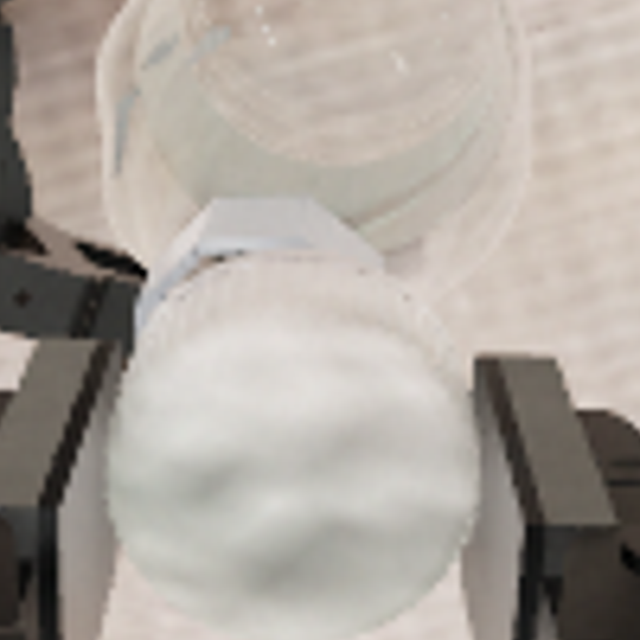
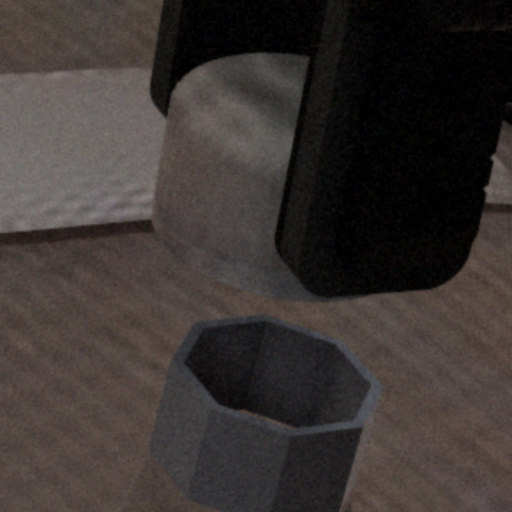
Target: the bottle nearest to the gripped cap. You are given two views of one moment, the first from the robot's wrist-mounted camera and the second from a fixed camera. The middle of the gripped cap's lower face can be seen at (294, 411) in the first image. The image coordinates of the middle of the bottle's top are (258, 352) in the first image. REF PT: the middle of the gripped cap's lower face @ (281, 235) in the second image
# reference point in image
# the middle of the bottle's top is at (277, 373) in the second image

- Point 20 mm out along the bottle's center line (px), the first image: (237, 438)
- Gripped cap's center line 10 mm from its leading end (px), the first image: (293, 456)
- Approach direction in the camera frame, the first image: [0.06, -0.30, 0.95]
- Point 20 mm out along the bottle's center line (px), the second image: (315, 234)
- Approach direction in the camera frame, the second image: [-0.24, 0.82, 0.53]
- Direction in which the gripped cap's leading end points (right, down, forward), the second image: [-0.18, 0.85, 0.50]
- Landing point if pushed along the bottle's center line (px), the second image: (250, 351)
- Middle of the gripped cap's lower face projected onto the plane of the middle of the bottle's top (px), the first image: (307, 341)
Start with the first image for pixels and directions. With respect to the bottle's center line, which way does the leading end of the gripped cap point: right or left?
Left
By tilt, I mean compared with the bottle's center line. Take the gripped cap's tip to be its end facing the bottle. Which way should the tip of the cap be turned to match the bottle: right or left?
Right
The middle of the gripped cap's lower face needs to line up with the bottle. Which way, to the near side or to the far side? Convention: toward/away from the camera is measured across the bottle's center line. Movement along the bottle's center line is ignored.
Far side
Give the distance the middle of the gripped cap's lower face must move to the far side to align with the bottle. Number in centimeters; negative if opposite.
0.23
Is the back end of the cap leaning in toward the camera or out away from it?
toward
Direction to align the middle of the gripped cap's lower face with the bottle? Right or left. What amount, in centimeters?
0.46 cm left
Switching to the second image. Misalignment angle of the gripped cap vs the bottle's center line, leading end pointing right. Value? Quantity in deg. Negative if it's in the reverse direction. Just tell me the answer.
3
